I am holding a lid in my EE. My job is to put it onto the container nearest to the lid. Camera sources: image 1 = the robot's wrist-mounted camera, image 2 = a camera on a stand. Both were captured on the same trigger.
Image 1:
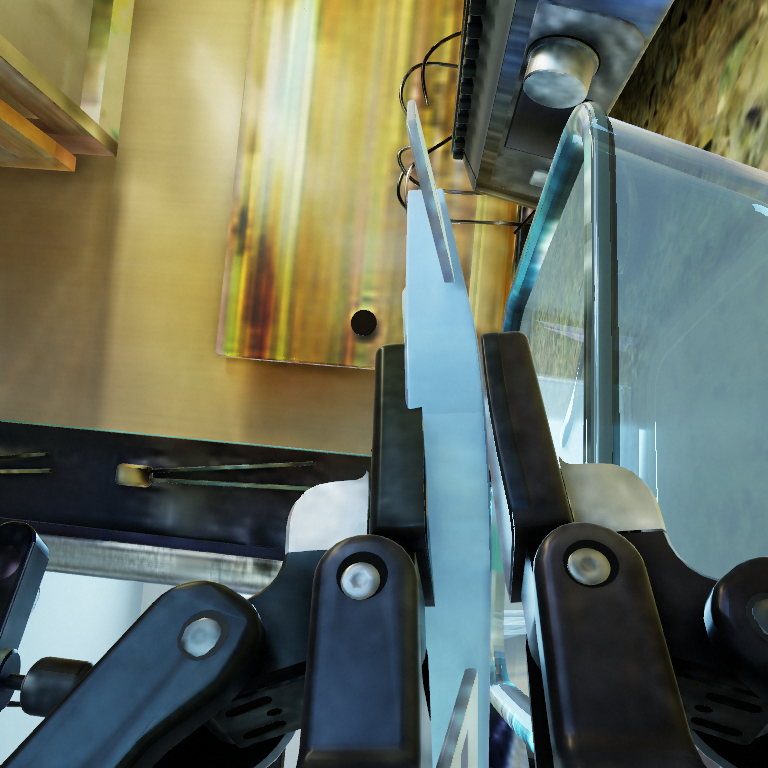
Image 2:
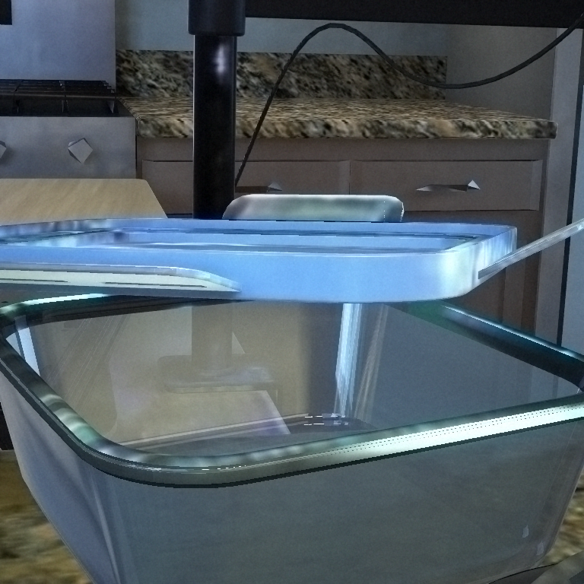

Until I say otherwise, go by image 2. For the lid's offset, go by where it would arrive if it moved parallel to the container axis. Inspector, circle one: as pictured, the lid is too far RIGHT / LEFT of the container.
Left
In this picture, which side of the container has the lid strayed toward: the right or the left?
It has strayed toward the left.
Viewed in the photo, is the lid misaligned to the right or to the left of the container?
Left
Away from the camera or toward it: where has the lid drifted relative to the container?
Away from it
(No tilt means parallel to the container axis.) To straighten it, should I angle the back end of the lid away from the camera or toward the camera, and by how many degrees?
Toward the camera, 7 degrees
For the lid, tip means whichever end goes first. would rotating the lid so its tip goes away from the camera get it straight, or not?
yes
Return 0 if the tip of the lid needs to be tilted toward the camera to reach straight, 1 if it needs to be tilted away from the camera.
1
